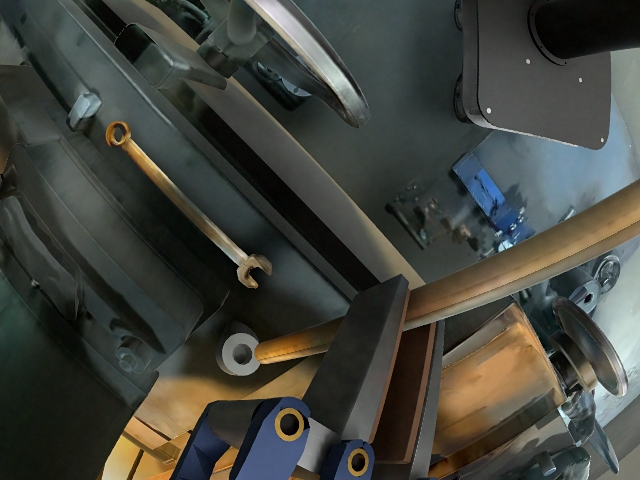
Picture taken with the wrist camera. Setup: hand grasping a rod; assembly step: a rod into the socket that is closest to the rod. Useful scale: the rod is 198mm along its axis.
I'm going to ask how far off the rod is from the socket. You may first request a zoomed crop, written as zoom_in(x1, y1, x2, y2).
zoom_in(210, 310, 310, 410)
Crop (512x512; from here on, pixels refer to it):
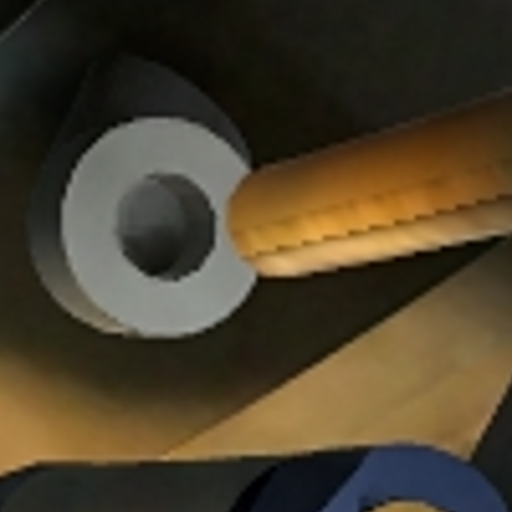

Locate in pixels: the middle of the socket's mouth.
[166, 226]

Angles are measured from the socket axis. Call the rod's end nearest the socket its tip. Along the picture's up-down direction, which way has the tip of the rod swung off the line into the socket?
Downward

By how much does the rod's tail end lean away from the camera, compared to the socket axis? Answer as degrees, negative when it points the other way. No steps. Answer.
4

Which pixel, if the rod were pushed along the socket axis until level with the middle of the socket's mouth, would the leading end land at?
[166, 230]

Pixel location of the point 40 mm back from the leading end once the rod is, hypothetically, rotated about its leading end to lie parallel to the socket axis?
[463, 203]

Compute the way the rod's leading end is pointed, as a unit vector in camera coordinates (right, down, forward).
[-0.62, 0.41, 0.67]

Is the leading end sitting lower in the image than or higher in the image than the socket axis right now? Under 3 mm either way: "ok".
ok

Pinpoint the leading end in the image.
[276, 222]

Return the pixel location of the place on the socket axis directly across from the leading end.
[276, 217]

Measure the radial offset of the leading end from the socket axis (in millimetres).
0.6 mm
